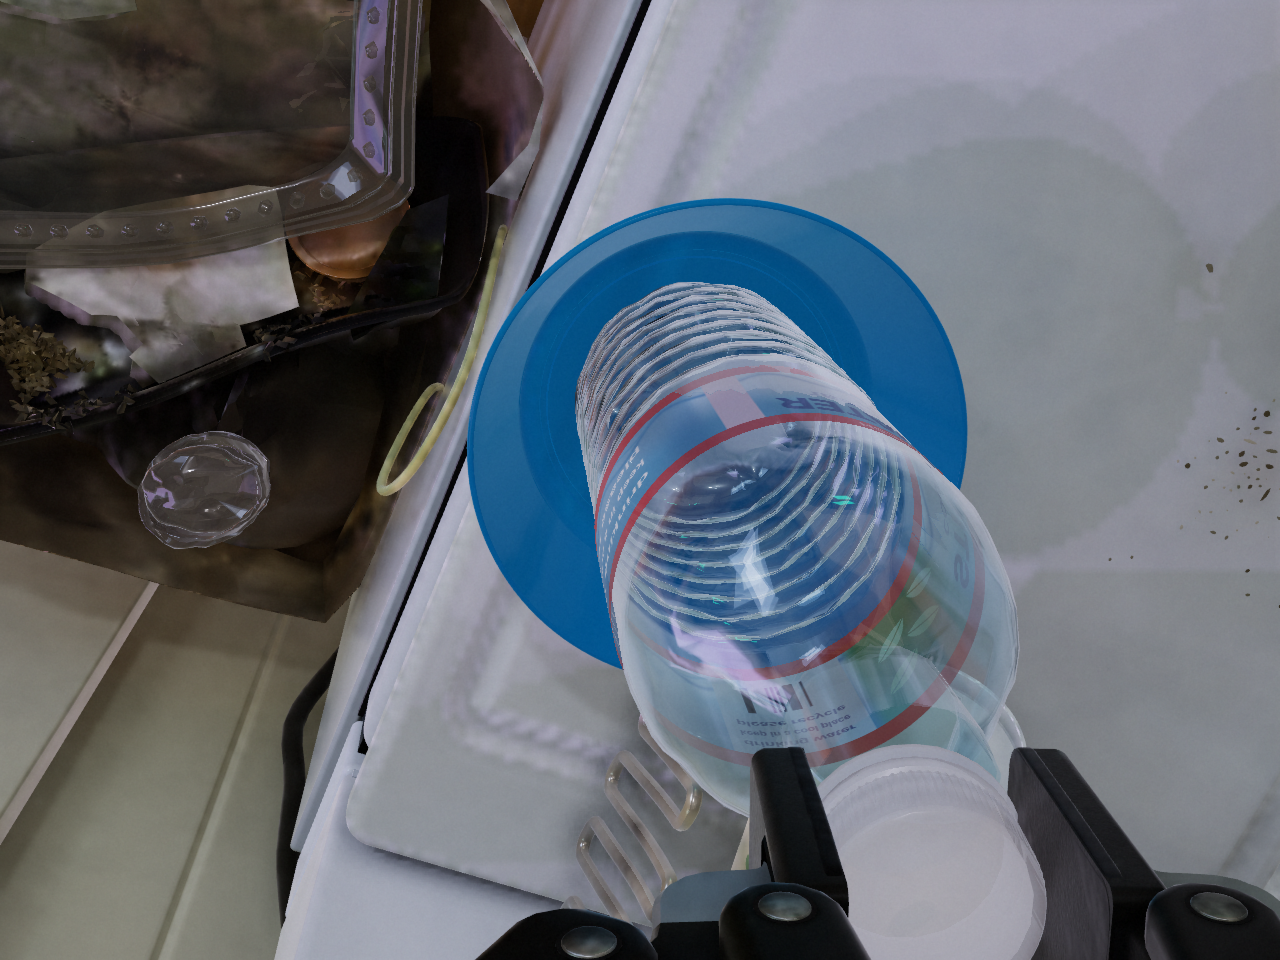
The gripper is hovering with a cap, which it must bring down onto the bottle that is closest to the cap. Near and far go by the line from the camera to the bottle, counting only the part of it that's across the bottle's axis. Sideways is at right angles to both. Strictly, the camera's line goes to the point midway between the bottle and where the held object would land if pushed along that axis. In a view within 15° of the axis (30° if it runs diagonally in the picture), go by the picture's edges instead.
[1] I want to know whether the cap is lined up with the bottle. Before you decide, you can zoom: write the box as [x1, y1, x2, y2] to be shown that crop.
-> [640, 480, 1120, 960]
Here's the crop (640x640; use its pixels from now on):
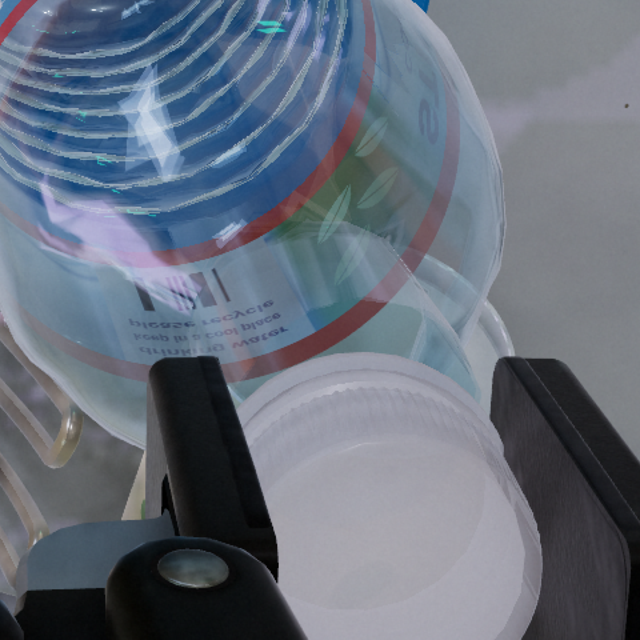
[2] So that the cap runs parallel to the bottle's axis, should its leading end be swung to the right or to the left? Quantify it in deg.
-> left, 3.3°
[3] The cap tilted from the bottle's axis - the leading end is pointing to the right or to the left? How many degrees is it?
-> right, 3.3°
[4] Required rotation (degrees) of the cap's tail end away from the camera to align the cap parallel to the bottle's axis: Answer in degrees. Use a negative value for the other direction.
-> 8.5
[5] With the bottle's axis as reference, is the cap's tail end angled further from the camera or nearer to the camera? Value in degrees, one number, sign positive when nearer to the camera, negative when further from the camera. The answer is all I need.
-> 8.5
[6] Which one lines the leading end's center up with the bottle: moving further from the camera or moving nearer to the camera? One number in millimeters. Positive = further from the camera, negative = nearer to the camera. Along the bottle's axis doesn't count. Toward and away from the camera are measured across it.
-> -5.3
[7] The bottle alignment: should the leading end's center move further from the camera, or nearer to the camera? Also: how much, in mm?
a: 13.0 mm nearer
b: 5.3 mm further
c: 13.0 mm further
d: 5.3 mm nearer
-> d
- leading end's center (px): [355, 494]
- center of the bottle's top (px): [353, 416]
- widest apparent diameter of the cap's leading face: 307 px
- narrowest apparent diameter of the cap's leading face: 277 px
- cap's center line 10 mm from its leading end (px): [377, 549]
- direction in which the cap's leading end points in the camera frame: [0.01, -0.21, 0.98]
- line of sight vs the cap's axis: 29.7°
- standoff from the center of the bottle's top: 3.3 mm
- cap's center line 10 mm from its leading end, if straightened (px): [390, 559]
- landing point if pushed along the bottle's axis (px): [345, 474]
